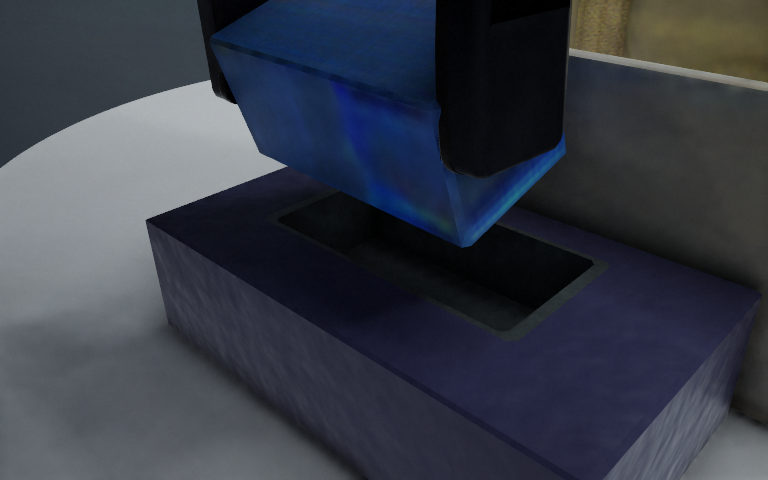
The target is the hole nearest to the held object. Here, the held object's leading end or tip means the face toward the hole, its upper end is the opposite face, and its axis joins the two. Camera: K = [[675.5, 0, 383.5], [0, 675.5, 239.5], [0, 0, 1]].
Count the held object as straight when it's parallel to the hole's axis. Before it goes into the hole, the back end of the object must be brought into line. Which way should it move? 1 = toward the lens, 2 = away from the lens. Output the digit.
2

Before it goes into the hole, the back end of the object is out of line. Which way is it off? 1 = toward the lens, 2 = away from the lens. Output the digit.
1

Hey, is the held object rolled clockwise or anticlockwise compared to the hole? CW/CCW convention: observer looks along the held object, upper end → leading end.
Clockwise

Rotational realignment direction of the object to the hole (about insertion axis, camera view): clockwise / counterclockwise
counterclockwise

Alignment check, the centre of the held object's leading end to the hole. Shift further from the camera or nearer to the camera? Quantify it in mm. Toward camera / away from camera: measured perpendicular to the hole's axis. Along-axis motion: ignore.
6 mm nearer

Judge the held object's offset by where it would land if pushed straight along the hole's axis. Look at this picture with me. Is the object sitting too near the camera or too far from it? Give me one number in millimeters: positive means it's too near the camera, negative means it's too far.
-6 mm

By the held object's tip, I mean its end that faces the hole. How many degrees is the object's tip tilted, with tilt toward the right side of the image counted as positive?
12°

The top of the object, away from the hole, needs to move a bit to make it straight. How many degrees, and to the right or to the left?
12° to the right

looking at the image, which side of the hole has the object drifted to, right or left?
left

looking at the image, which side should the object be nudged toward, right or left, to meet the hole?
right

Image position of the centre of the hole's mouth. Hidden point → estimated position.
x=424, y=239

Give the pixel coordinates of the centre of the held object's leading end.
x=398, y=153

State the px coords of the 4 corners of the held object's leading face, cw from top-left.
x=257, y=154, x=351, y=85, x=570, y=153, x=467, y=253

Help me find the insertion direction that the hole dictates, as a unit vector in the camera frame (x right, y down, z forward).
[0.03, 0.87, 0.49]

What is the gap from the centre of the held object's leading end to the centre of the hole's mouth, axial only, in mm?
16

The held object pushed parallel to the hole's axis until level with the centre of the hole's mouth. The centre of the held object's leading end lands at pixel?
x=400, y=225
